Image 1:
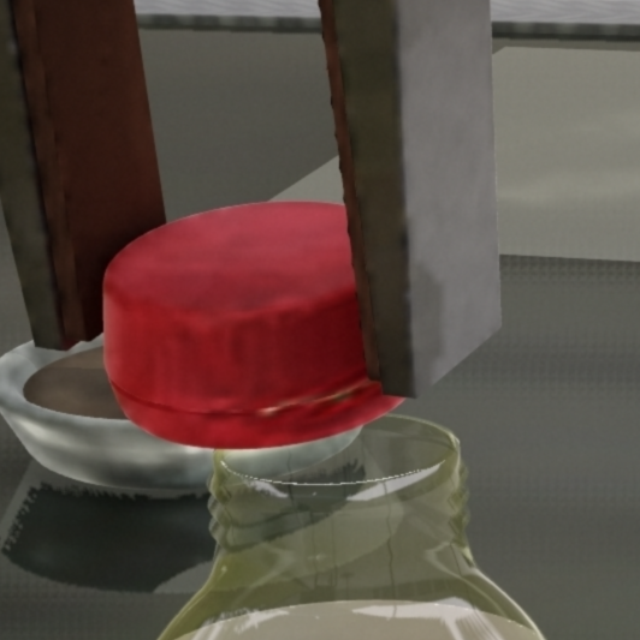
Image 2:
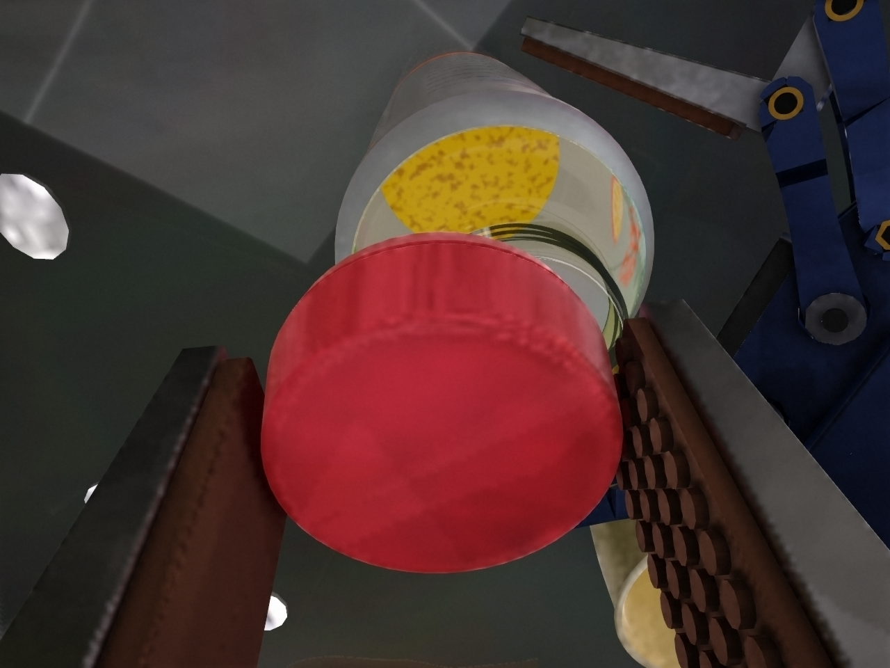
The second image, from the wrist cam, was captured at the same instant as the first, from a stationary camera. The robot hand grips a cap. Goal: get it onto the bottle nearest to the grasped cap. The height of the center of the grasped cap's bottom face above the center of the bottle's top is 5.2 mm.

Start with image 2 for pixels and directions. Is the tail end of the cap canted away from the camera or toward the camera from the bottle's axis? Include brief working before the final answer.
Leading end at (438, 363)
10 mm back along its center line: (441, 417)
If it were straight, that would be at (439, 408)
The difference has a component of 10.2 px away from the camera
At about 7.52 px/mm, that's 10.2 / 7.52 = 1.4 mm
Its tail end leans asin(1.4 / 10) = 8° that way, so its leading end points toward the camera
So: Away
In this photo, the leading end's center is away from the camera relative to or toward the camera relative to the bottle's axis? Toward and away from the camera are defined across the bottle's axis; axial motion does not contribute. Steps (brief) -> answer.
Image 2: leading end at (438, 363), bottle at (519, 357)
Image 1: leading end at (273, 389), bottle at (336, 447)
Let g be the gap along the axis, d the offset away from image 2's camera, and s the offset to the right in image 2
s ≈ -10.4 mm
In image 2 it looks -1.8 mm out along the axis: 0.51 g + 0.86 d + 0.11 s = -1.8
In image 1 it looks 7.5 mm out along the axis: 0.95 g - 0.26 d - 0.14 s = 7.5
Solving: g = 5.3 mm, d = -3.9 mm
So: Toward
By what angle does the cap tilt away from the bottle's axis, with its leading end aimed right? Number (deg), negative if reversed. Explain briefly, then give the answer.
Leading end at (438, 363)
10 mm back along its center line: (441, 417)
If it were straight, that would be at (439, 408)
The difference has a component of 0.0 px left
At about 8.97 px/mm, that's 0.0 / 8.97 = 0.0 mm
Its tail end leans asin(0.0 / 10) = 0° that way
So: 0
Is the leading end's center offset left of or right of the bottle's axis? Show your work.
Leading end at (438, 363), bottle at (519, 357)
Gap along the axis ≈ 5.2 mm
Pushed straight on, it lands at (438, 343)
Its miss has a component of 78.3 px left
Scale that way ≈ 7.51 px/mm
Offset = 78.3 / 7.51 = 10.4 mm
So: Left
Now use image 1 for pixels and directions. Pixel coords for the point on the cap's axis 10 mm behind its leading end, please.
(263, 314)
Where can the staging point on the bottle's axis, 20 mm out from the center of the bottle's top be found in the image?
(328, 287)
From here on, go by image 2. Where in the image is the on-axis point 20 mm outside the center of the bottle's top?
(543, 450)
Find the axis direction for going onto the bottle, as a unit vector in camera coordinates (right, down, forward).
[-0.02, -0.46, 0.89]
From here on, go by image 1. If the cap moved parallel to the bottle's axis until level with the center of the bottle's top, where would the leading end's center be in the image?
(275, 430)
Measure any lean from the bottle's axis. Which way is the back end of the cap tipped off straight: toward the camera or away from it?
The back end is tipped toward the camera.
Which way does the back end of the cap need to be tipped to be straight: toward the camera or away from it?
The back end needs to be tipped away from the camera.
